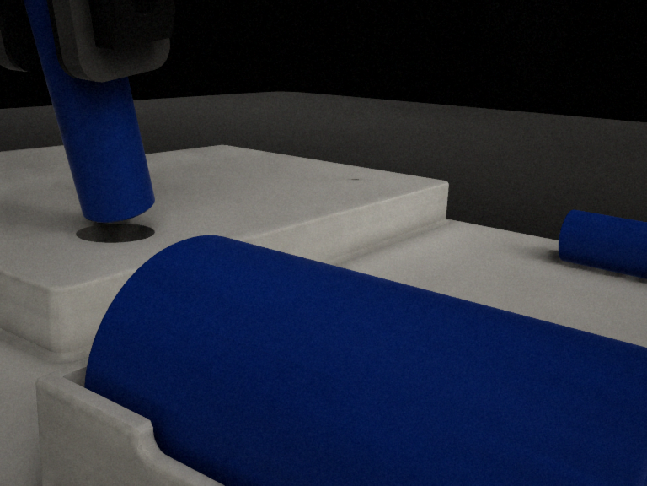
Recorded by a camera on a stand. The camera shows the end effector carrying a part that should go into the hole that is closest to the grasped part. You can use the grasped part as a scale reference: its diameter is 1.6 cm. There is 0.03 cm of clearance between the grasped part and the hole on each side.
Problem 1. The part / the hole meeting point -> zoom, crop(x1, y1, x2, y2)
crop(0, 40, 240, 280)
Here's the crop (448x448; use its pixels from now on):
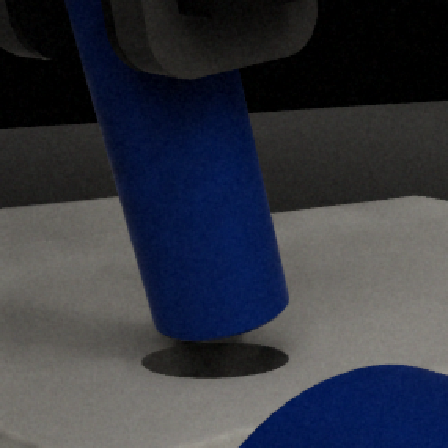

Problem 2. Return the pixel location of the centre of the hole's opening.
x=216, y=358

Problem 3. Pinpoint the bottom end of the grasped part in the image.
x=223, y=313

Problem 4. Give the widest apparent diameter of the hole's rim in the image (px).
145 px

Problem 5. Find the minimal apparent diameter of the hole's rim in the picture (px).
36 px

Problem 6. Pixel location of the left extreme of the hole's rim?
x=142, y=360

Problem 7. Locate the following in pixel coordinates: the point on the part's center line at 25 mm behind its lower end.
x=172, y=111

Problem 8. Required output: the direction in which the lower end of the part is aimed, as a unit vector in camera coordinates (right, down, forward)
[0.10, 0.88, 0.46]

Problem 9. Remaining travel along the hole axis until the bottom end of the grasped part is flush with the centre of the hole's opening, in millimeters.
5.3 mm

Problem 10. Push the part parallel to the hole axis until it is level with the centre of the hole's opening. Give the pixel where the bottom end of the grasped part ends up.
x=224, y=355

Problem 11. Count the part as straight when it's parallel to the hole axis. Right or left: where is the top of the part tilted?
left

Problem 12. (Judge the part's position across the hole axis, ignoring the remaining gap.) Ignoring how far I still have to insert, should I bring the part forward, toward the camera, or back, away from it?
I should bring it forward.

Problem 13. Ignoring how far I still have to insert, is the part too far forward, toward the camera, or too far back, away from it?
It's too far back.

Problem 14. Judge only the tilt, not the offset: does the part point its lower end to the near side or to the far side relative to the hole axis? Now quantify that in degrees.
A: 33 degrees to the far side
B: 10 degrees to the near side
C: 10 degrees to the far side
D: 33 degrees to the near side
C

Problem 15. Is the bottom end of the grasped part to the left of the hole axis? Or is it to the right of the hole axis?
Right

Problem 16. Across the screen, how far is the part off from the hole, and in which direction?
1.0 mm to the right

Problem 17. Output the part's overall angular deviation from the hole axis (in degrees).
15 degrees
